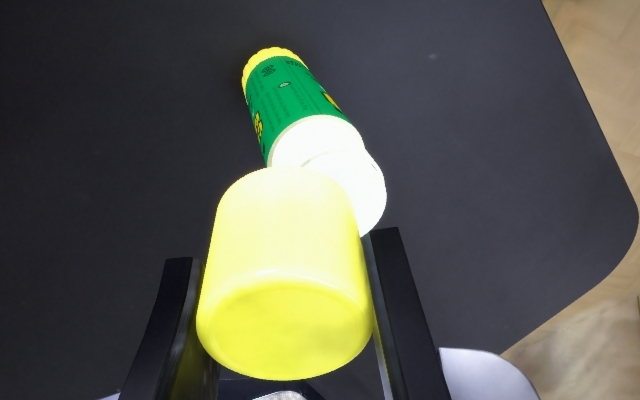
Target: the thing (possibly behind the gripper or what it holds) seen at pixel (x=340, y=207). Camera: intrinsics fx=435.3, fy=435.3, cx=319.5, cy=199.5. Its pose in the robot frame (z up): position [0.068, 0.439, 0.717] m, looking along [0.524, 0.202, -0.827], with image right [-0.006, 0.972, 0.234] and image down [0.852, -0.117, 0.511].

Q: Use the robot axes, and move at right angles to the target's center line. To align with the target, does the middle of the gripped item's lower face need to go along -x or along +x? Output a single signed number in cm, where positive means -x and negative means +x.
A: -0.28
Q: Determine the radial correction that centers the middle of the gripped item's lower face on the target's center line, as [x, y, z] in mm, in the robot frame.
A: [2.8, 14.7, 0.0]
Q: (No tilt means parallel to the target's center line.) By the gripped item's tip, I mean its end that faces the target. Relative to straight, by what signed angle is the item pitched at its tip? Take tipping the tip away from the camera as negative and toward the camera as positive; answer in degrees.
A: +3°
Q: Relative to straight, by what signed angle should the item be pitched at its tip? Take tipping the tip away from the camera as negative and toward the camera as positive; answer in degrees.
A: -3°
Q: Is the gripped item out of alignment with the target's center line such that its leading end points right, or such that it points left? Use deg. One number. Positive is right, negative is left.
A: 12
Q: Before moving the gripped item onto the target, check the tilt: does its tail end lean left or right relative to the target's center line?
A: left
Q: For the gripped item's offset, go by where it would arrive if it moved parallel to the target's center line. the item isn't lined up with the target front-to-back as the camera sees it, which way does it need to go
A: back, away from the camera
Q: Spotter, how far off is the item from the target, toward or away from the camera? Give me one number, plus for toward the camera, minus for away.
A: +7.4 mm
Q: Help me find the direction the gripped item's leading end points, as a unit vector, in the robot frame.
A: [-0.11, 0.18, -0.98]
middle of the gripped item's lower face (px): [286, 223]
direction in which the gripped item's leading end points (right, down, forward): [-0.06, -0.61, 0.79]
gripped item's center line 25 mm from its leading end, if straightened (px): [311, 302]
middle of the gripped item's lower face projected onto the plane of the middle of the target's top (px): [281, 204]
